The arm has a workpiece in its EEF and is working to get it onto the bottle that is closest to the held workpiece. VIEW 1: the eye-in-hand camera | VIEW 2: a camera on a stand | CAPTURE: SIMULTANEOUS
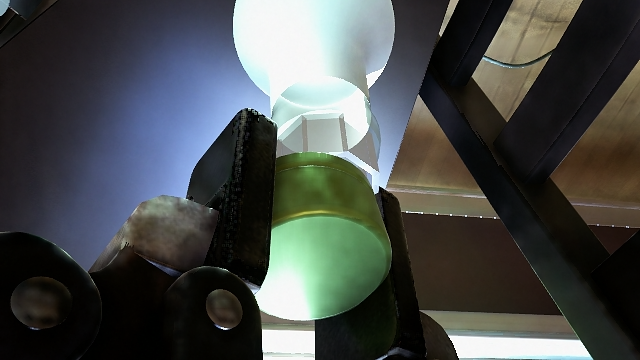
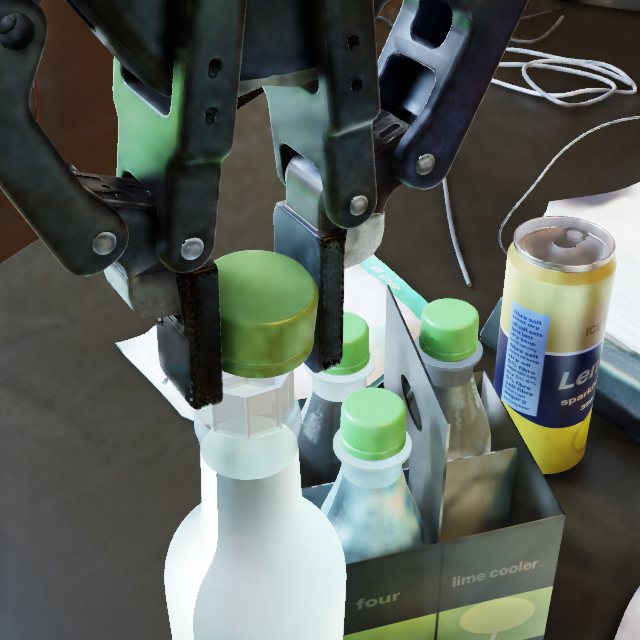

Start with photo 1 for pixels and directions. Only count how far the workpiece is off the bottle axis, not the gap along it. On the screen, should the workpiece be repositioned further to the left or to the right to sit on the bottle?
It should be repositioned further to the right.
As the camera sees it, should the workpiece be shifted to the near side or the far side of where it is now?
the far side
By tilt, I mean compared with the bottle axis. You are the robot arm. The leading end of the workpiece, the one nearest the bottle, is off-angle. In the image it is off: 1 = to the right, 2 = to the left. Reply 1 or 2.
2
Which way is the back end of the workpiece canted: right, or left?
It's canted right.
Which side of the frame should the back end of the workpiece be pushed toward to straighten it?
Left
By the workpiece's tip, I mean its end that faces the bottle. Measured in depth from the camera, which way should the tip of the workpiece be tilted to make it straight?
Toward the camera
